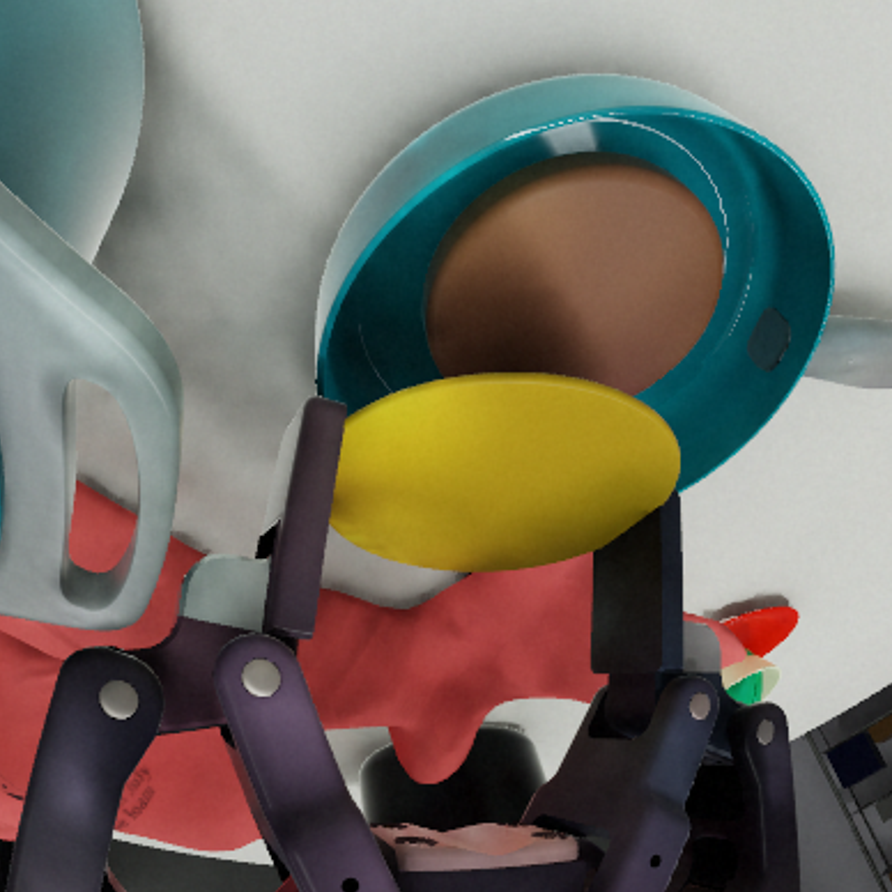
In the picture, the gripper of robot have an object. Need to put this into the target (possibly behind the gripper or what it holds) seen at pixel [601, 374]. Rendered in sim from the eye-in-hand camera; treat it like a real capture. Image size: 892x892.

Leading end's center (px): (495, 488)
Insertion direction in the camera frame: [-0.25, -0.58, 0.78]
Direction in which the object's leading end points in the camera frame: [-0.07, -0.69, 0.72]
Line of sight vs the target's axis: 47°
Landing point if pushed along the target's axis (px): (473, 416)
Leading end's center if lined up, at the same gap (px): (636, 440)
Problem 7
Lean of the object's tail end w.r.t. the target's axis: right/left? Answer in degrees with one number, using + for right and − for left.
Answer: -12
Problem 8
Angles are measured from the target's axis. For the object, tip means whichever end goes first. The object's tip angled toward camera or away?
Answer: toward
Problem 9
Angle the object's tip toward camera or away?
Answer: away
